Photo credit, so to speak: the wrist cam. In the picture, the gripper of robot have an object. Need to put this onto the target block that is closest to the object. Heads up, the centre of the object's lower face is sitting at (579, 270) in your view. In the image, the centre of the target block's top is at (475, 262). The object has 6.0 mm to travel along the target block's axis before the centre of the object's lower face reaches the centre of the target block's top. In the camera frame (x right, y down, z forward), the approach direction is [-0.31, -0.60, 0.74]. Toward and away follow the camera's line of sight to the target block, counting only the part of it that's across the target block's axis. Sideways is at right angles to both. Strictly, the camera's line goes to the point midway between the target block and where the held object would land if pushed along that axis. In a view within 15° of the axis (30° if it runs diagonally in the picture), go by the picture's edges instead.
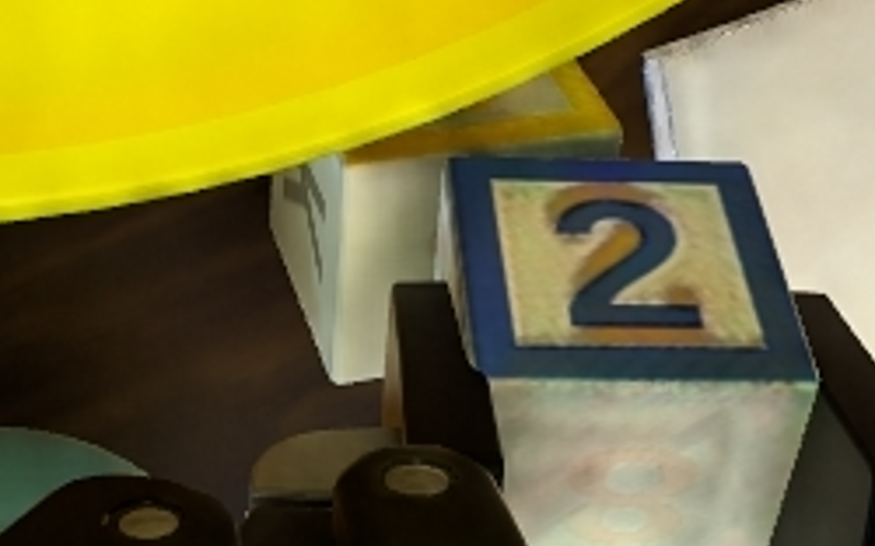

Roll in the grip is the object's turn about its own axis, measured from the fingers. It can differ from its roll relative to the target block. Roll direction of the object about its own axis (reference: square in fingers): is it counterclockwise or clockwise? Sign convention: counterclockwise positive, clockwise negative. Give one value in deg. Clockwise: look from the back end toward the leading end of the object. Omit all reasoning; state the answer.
1
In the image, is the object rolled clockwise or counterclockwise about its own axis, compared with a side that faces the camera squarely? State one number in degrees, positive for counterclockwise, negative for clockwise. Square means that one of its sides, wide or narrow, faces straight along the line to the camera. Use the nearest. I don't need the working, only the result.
-14
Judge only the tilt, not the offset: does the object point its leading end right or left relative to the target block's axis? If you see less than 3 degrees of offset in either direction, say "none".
right
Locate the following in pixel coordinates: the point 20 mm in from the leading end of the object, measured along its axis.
(606, 414)
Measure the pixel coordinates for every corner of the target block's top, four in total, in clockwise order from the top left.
(343, 165), (628, 127), (590, 347), (331, 391)
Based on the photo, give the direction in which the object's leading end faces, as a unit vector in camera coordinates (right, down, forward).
[-0.06, -0.64, 0.76]
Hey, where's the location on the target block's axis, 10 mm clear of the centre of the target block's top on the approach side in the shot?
(509, 325)
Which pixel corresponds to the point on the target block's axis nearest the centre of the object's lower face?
(495, 299)
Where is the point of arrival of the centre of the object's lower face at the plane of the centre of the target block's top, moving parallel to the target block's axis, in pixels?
(558, 234)
